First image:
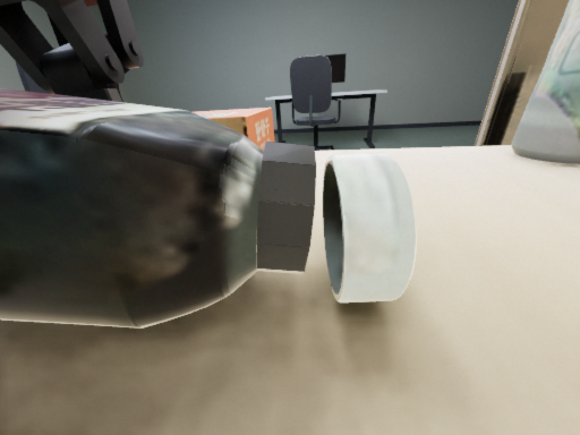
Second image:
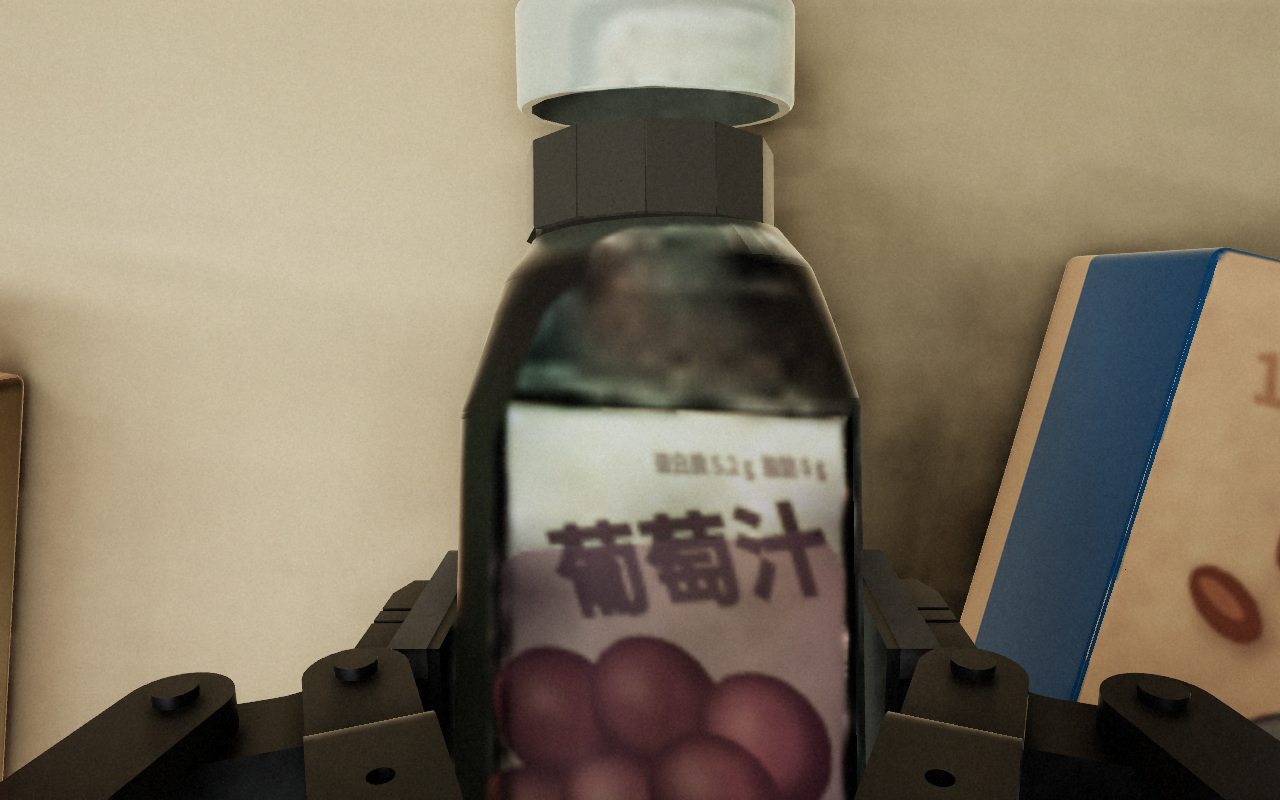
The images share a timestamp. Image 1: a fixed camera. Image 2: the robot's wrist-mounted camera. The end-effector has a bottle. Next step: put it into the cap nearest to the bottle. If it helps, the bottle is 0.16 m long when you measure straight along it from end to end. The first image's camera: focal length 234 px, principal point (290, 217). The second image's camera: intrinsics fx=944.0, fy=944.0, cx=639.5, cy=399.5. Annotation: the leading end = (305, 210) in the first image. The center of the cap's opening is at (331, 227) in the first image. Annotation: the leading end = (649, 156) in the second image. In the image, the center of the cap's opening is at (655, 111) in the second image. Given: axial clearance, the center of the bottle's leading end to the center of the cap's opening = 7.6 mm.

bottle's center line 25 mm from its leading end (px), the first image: (220, 203)
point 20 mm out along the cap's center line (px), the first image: (265, 230)
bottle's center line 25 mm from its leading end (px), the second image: (651, 320)
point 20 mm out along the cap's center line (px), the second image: (654, 240)
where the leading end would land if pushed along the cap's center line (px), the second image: (649, 104)
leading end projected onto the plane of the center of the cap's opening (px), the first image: (331, 209)

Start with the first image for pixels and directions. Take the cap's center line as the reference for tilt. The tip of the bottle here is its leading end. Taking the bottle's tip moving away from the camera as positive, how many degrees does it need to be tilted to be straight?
-5°

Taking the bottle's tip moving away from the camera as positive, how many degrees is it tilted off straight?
5°

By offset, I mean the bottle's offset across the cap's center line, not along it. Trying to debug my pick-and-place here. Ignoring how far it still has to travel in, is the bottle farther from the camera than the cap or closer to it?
Closer

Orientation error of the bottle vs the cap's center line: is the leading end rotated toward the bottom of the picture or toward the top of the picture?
down

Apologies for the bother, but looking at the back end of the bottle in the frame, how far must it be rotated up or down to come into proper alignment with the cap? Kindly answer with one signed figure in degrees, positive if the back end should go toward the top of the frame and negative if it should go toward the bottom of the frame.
-7°

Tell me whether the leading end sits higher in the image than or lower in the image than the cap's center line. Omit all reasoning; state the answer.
higher

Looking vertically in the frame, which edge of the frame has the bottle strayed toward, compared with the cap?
The top edge

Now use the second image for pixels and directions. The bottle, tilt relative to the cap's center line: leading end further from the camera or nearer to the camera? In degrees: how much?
further, 9°
